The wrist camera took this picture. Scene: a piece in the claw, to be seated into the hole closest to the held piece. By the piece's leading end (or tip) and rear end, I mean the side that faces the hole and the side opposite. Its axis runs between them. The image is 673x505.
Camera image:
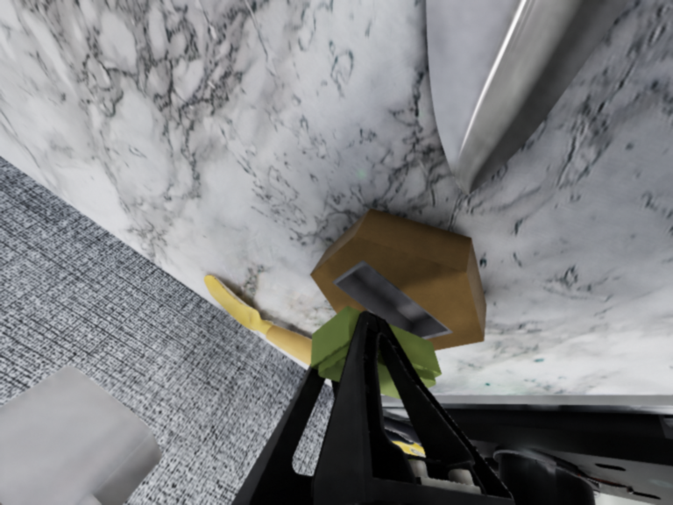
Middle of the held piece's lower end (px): (373, 338)
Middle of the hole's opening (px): (389, 306)
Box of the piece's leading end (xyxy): [311, 305, 432, 363]
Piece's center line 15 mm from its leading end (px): (377, 364)
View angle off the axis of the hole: 57 deg
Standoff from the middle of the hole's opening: 23 mm
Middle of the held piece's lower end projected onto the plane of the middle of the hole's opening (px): (385, 305)
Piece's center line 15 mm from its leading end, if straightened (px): (364, 362)
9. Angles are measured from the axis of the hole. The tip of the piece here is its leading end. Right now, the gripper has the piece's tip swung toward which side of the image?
Left
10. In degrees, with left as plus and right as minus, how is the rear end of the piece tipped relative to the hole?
-25°
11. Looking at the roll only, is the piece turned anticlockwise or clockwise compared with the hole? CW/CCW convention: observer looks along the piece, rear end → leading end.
Clockwise
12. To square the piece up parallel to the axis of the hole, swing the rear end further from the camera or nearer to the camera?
Further
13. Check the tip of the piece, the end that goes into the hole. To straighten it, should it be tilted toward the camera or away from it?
Toward the camera
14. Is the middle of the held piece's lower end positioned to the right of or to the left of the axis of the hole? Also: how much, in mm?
2 mm left
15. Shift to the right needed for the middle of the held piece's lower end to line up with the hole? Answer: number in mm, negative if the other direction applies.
2
